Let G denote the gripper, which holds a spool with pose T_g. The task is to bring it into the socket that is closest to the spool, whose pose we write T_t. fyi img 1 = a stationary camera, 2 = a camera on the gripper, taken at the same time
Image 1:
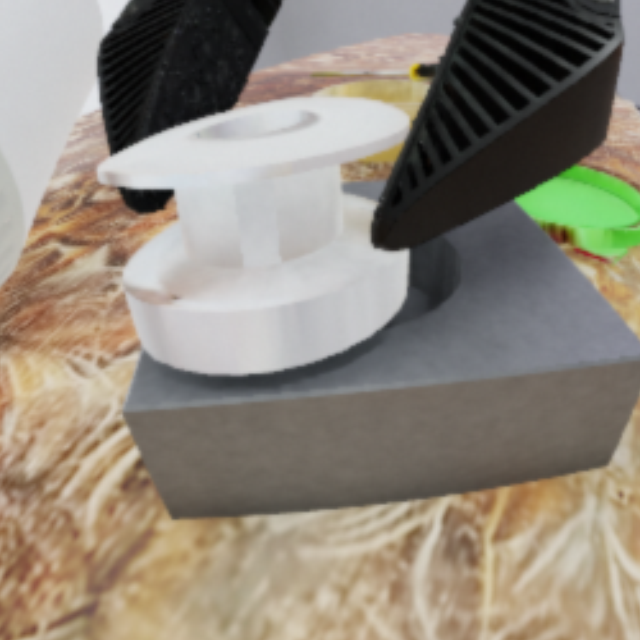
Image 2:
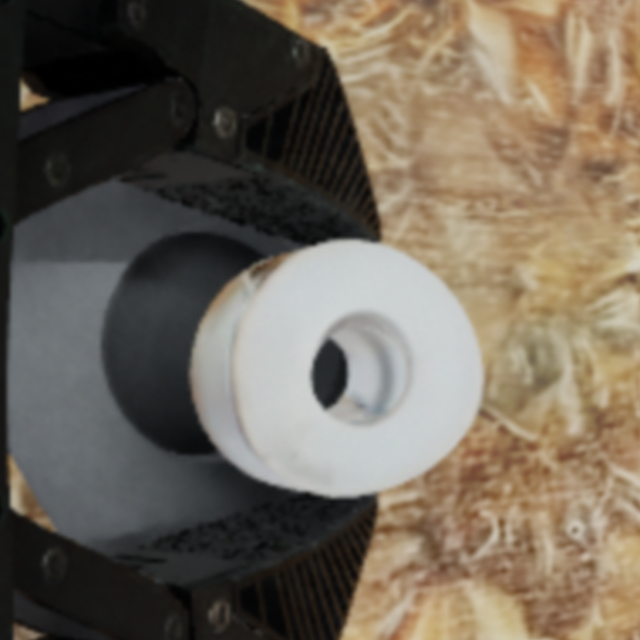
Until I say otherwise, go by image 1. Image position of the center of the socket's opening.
(337, 263)

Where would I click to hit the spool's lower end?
(266, 283)

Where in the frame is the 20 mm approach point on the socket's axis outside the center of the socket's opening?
(333, 175)

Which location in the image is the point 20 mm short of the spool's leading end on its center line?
(254, 184)

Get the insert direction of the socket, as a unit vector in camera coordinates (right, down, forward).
[0.03, 0.79, 0.61]

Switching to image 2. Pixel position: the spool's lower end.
(309, 374)

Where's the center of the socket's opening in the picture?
(225, 345)

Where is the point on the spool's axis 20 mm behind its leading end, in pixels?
(343, 374)

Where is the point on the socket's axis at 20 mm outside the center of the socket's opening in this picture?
(250, 343)

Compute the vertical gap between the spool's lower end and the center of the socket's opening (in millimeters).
4.0

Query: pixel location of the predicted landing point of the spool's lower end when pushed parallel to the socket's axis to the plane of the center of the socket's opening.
(303, 374)

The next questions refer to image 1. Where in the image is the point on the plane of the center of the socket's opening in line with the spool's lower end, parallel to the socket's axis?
(268, 301)

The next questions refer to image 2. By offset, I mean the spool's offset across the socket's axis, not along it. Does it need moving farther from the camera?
No.

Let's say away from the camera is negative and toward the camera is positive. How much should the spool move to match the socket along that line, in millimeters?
+18.4 mm

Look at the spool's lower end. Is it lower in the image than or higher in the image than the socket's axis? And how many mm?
6.5 mm lower

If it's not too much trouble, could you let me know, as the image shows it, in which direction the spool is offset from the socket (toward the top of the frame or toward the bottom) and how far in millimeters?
Toward the bottom of the frame, 6.5 mm

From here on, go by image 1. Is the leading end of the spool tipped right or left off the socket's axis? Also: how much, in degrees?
0°
